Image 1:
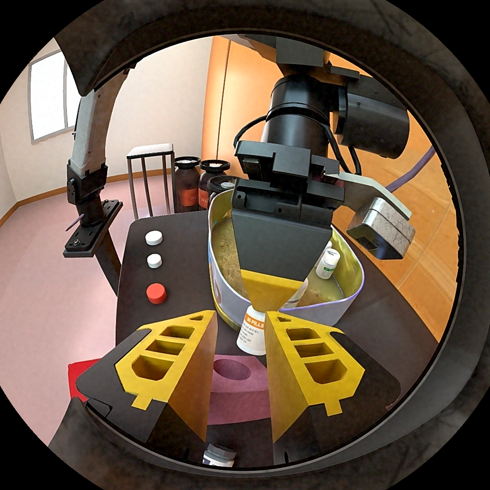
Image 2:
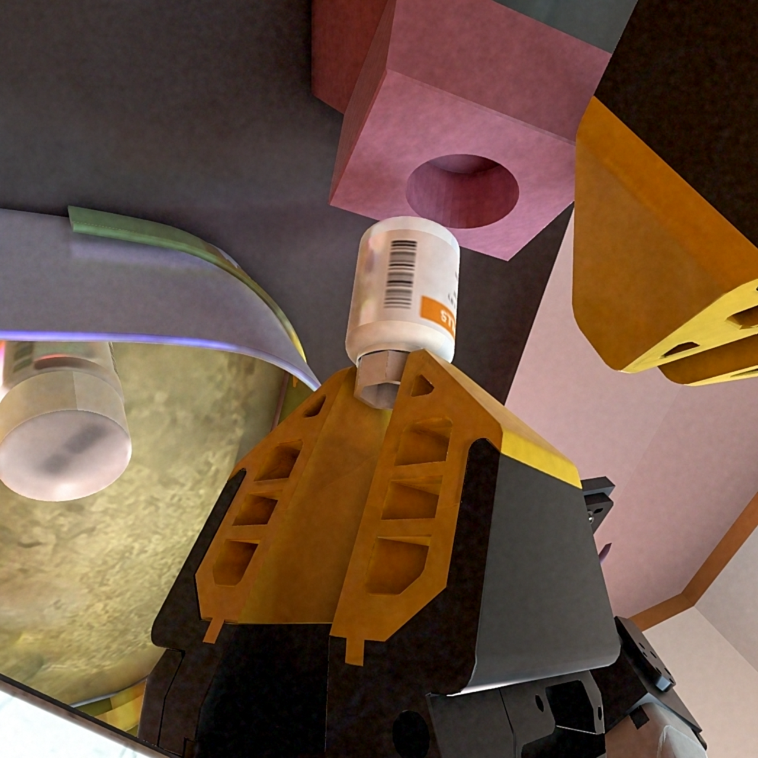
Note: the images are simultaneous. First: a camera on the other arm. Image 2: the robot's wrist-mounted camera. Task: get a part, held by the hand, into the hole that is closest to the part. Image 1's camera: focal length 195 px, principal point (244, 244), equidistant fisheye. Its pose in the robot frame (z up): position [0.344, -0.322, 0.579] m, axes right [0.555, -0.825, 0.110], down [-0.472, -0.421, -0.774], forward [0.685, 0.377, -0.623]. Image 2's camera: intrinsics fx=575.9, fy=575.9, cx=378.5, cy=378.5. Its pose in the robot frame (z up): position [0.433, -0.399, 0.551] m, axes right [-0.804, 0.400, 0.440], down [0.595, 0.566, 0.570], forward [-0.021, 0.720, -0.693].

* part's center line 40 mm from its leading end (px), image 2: (395, 389)
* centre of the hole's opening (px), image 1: (231, 368)
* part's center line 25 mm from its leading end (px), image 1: (262, 319)
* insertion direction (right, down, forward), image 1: [-0.26, 0.96, -0.09]
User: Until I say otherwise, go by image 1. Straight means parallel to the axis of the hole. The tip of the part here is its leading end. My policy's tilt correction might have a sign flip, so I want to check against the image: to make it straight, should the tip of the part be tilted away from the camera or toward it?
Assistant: The tip should be tilted toward the camera.
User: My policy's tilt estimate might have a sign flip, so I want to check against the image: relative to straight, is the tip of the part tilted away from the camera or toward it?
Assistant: The tip is tilted away from the camera.
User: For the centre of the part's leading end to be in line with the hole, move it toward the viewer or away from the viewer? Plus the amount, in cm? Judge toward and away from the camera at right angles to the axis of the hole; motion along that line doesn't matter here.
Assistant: toward, 0.8 cm
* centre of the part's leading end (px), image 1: (252, 347)
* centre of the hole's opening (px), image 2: (461, 194)
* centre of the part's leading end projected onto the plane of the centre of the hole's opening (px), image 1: (245, 368)
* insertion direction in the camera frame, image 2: [0.12, -0.93, 0.35]
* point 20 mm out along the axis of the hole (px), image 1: (238, 347)
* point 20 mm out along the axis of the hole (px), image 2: (455, 257)
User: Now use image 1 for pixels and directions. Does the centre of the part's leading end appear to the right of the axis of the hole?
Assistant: yes
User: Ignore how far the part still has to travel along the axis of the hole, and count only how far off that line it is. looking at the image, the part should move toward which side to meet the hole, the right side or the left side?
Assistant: the left side
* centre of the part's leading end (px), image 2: (409, 247)
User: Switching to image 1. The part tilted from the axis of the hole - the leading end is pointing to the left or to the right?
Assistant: left
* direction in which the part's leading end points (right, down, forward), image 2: [0.11, -0.91, 0.41]
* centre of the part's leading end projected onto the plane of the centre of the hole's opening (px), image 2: (417, 183)
